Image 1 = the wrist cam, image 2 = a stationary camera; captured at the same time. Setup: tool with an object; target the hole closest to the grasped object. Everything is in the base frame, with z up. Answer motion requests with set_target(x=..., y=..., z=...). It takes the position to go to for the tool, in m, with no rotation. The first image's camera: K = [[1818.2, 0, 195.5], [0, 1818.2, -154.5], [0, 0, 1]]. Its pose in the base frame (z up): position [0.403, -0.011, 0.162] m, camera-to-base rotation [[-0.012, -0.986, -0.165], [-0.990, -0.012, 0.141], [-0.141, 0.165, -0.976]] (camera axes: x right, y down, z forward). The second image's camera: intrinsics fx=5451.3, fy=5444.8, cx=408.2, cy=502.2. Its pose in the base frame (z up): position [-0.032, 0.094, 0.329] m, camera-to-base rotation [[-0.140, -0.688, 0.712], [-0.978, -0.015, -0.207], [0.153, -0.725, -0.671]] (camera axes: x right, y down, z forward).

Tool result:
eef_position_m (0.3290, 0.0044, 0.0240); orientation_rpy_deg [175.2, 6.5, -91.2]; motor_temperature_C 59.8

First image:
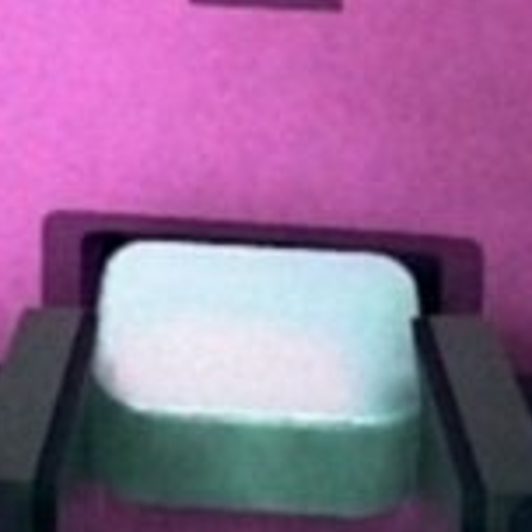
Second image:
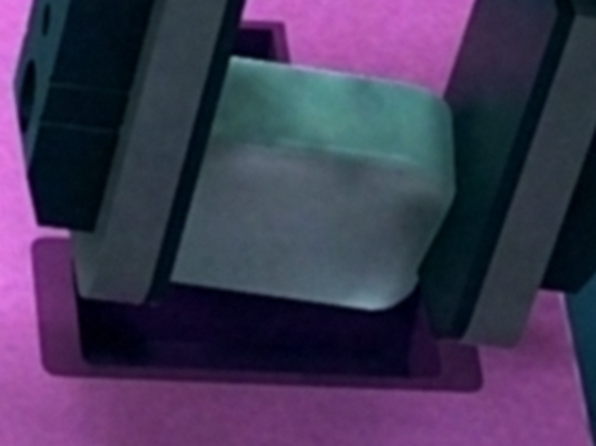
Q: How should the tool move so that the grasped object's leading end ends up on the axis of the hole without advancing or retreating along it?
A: set_target(x=0.3246, y=0.0048, z=0.0240)
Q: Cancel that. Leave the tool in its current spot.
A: set_target(x=0.3290, y=0.0044, z=0.0240)
